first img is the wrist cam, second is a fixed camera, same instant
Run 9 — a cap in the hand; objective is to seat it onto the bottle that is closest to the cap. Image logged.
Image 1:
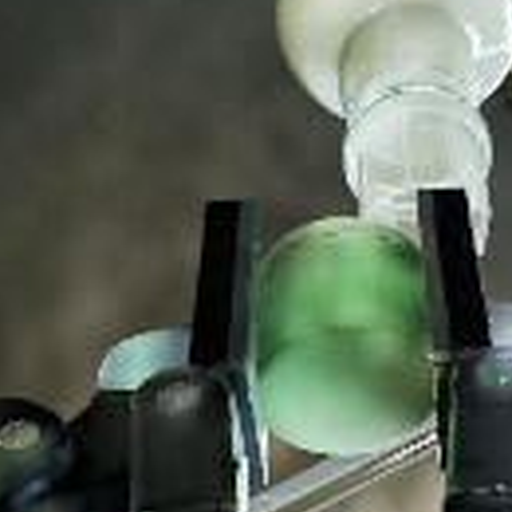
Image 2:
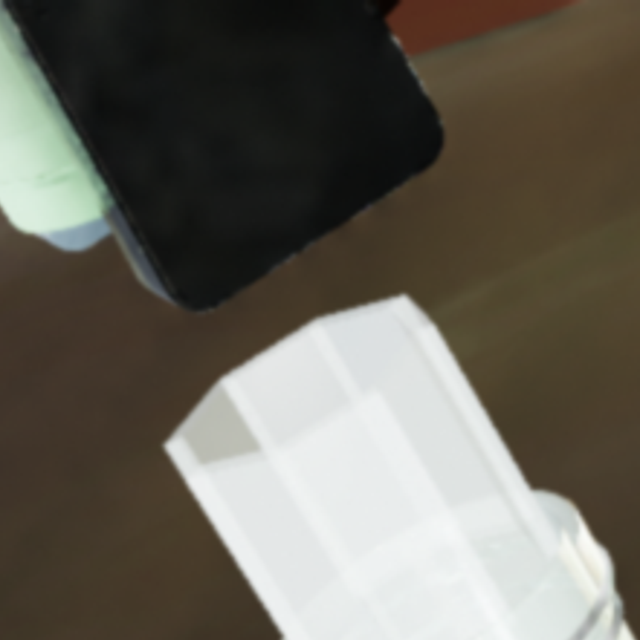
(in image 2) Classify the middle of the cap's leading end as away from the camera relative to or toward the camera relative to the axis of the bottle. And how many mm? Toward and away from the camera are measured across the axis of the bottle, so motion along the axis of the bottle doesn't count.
Away, 13 mm

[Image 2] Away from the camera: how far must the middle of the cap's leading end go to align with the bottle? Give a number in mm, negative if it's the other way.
-13
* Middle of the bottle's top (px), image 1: [424, 231]
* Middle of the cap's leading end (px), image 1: [343, 284]
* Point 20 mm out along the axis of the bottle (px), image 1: [433, 317]
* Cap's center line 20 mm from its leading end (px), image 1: [345, 381]
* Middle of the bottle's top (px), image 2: [296, 385]
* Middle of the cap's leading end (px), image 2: [169, 130]
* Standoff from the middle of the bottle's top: 16 mm
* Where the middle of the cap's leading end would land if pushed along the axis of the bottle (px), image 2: [284, 321]
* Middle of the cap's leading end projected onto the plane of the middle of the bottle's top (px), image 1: [341, 217]

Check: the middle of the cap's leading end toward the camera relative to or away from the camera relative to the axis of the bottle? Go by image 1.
Toward

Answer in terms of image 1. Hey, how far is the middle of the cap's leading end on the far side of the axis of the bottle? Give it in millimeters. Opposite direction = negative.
-4
